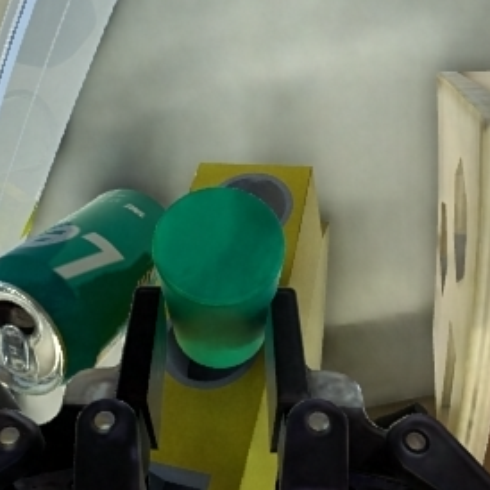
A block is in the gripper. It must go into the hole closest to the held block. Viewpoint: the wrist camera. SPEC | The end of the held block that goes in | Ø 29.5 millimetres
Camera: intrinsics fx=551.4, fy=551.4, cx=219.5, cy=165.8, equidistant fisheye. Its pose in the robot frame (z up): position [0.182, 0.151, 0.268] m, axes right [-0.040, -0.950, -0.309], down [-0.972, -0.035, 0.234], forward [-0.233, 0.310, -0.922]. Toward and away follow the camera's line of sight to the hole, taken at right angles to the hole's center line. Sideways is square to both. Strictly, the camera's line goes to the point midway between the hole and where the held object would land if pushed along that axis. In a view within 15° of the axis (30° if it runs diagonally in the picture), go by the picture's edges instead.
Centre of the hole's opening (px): x=209, y=339
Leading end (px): x=220, y=323
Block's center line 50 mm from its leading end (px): x=217, y=259
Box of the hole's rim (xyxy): [166, 300, 254, 381]
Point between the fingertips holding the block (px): x=215, y=309
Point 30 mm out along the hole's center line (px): x=185, y=295
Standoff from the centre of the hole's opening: 9.6 mm
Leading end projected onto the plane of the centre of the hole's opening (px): x=226, y=336
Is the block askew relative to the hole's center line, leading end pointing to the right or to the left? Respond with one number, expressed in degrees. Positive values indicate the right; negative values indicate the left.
-6
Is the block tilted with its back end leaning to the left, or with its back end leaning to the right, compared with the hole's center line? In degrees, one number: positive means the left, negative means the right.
-6
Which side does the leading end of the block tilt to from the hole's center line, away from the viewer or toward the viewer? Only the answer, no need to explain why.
Away
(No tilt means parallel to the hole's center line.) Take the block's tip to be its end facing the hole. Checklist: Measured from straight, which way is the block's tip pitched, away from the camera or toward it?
The tip is pitched 14° away from the camera.
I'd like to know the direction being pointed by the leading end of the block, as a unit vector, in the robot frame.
[-0.74, 0.23, -0.64]
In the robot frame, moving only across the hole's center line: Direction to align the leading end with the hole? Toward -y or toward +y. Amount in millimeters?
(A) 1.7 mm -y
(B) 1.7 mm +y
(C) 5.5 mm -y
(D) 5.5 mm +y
D
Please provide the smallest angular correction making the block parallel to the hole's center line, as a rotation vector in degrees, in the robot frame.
[-8, 7, 12]
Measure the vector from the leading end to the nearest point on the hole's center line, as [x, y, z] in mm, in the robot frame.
[-1.1, 5.5, 1.5]
